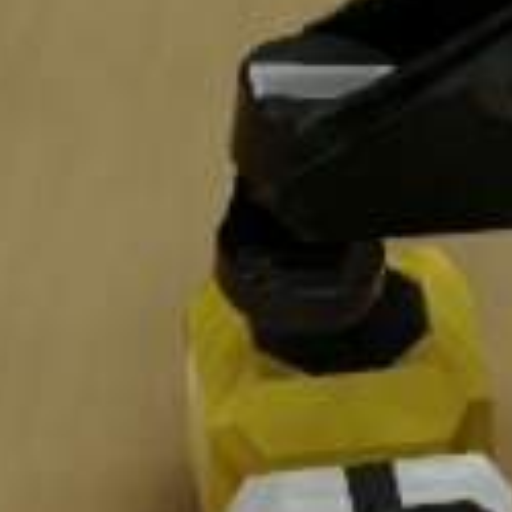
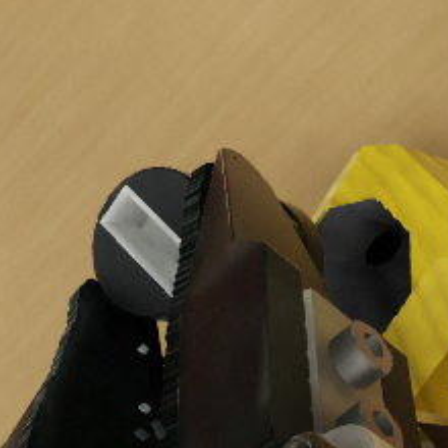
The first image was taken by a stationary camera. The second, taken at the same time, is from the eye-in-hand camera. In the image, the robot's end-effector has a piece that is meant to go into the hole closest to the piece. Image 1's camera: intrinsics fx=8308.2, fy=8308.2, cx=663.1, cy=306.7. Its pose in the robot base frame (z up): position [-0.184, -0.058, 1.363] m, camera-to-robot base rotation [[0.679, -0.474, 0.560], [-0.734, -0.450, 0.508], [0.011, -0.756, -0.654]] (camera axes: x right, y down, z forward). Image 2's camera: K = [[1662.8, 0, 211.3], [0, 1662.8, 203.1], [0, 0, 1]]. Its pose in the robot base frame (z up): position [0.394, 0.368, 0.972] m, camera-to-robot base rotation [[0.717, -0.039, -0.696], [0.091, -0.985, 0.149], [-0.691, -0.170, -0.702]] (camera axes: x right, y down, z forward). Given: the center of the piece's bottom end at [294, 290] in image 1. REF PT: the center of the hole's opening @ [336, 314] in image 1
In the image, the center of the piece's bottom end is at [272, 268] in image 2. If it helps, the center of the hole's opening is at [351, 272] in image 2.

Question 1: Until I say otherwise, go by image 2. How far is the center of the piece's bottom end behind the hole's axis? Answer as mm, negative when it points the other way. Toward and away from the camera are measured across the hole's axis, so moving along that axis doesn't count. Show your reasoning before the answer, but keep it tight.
Image 2: leading end at [272, 268], hole at [351, 272]
Image 1: leading end at [294, 290], hole at [336, 314]
Let g be the gap along the axis, d the offset away from image 2's camera, and s the offset downward in image 2
s ≈ 1.6 mm
In image 2 it looks 9.5 mm out along the axis: 0.65 g + 0.76 d = 9.5
In image 1 it looks 2.5 mm out along the axis: 0.76 g - 0.37 d - 0.54 s = 2.5
Solving: g = 7.4 mm, d = 6.2 mm
Answer: 6.2

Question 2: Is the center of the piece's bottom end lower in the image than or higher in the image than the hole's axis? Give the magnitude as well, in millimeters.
lower, 1.6 mm

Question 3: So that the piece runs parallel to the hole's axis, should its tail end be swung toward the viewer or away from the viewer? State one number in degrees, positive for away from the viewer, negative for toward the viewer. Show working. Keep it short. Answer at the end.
If it were straight, the piece would be seen about 43° from end-on
It's seen about 33° from end-on
Its tail end leans 43 - 33 = 10° toward the viewer, so its leading end points away from the viewer
Answer: 10

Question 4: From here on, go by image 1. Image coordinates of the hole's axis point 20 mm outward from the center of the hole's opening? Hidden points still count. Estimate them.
[333, 162]

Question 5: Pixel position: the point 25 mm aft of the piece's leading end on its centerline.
[324, 83]

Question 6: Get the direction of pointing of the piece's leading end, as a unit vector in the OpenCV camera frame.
[-0.14, 0.81, 0.57]

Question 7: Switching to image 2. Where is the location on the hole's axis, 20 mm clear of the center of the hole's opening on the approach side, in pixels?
[242, 247]

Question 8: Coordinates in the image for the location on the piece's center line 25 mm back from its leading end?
[151, 242]

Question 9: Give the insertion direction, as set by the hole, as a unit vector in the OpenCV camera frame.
[0.69, 0.17, 0.70]

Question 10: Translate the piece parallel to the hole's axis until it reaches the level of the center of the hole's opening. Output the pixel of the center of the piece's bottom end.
[312, 276]

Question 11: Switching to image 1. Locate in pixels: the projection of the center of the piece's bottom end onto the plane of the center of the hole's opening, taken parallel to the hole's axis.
[295, 346]

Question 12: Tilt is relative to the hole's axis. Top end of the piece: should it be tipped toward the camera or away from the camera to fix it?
toward

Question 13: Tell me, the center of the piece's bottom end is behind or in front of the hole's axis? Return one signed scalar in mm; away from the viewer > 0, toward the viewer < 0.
-4.9

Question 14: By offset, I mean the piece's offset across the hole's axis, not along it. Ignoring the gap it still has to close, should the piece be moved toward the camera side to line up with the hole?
No
